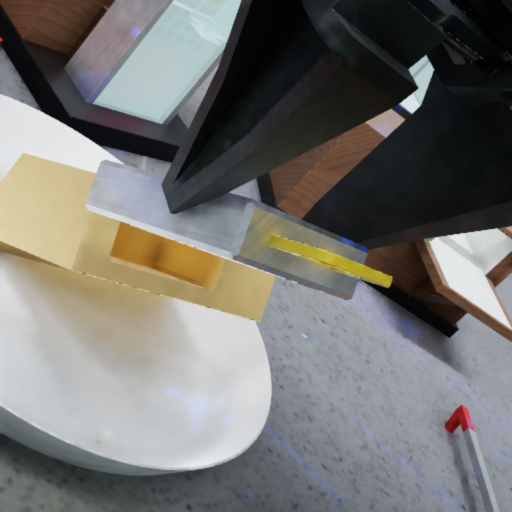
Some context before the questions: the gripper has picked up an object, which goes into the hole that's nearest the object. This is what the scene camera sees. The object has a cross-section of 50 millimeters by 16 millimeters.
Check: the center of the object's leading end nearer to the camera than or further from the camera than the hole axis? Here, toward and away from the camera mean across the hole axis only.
nearer
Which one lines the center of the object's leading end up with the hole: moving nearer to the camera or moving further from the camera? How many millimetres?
32 mm further
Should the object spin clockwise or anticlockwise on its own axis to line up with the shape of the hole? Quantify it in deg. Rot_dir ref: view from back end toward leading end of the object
0.9 degrees anticlockwise
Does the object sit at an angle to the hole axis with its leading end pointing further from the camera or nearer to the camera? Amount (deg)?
1.1 degrees further
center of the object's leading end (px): (152, 206)
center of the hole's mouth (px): (171, 253)
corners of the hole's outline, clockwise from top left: (124, 211), (229, 247), (214, 291), (107, 260)
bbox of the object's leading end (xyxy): [81, 157, 216, 249]
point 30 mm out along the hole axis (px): (227, 272)
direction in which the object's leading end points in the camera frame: [-0.66, -0.22, 0.72]
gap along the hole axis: 22 mm
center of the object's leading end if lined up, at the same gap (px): (211, 267)
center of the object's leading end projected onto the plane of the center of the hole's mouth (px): (112, 194)
